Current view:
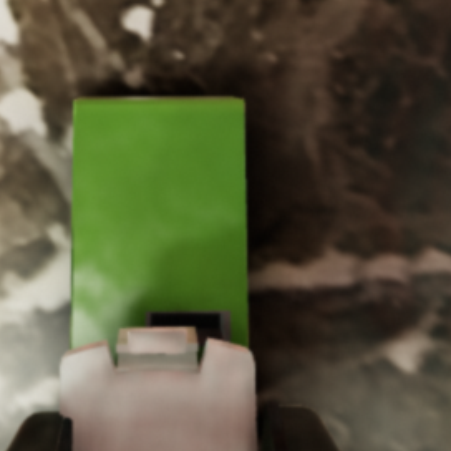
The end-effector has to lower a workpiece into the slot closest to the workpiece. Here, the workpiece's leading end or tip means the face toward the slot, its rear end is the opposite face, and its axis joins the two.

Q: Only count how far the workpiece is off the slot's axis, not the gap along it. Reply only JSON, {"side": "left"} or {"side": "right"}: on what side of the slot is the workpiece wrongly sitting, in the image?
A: {"side": "left"}

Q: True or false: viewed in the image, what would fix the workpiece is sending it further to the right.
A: True

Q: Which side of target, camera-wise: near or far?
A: Near.

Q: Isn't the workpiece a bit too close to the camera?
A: Yes
